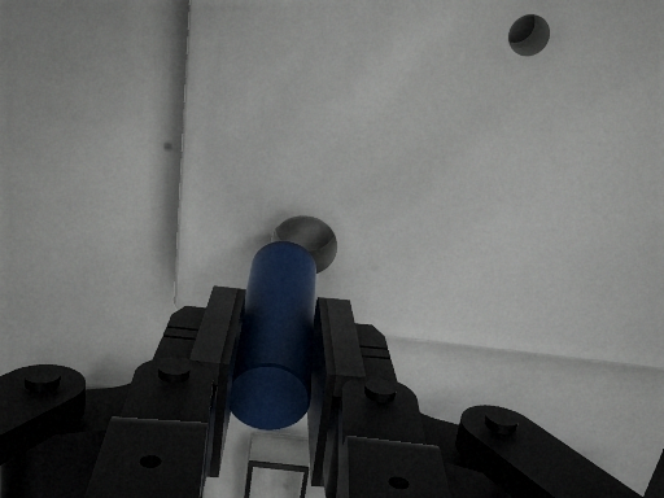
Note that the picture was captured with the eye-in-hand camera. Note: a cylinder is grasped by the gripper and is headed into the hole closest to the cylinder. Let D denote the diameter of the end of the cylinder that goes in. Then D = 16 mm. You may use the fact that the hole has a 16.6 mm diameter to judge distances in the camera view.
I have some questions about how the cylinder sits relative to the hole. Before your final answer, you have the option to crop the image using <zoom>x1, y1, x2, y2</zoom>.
<zoom>110, 198, 410, 498</zoom>
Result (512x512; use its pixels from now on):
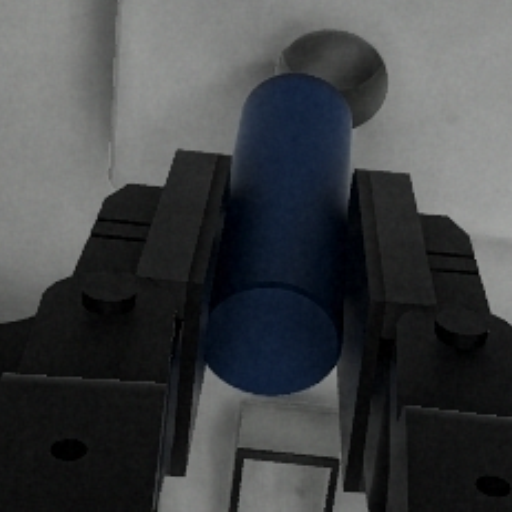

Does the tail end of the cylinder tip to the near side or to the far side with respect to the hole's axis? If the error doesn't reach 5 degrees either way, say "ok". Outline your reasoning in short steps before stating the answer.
Leading end at x=296, y=120
30 mm back along its center line: x=283, y=240
If it were straight, that would be at x=282, y=235
The difference has a component of 4.2 px to the far side
At about 6.82 px/mm, that's 4.2 / 6.82 = 0.6 mm
Its tail end leans asin(0.6 / 30) = 1° that way, so its leading end points to the near side
Answer: ok

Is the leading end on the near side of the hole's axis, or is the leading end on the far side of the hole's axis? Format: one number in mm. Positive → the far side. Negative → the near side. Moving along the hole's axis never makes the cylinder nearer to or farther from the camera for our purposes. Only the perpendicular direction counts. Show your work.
Leading end at x=296, y=120, hole at x=330, y=82
Gap along the axis ≈ 8.4 mm
Pushed straight in, it lands at x=299, y=94
Its miss has a component of 14.9 px to the far side
Scale that way ≈ 5.99 px/mm
Offset = 14.9 / 5.99 = 2.5 mm
Answer: +2.5

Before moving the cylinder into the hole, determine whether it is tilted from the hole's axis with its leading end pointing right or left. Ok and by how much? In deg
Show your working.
Leading end at x=296, y=120
30 mm back along its center line: x=283, y=240
If it were straight, that would be at x=282, y=235
The difference has a component of 1.2 px right
At about 8.13 px/mm, that's 1.2 / 8.13 = 0.1 mm
Its tail end leans asin(0.1 / 30) = 0° that way
Answer: 0 degrees

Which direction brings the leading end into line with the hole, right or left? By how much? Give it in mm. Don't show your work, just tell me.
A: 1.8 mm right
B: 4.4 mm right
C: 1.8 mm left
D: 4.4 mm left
B

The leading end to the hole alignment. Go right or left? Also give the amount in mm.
4.4 mm right

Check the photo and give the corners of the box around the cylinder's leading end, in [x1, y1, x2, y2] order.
[240, 71, 352, 168]

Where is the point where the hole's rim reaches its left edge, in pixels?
x=273, y=76

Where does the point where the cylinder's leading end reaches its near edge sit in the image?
x=301, y=71

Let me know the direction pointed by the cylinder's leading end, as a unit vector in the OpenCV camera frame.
[0.00, -0.47, 0.88]

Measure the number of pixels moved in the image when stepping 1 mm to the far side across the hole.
6.0

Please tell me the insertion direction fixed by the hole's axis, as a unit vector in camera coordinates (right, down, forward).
[0.00, -0.45, 0.89]

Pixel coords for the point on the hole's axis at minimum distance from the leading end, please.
x=328, y=108
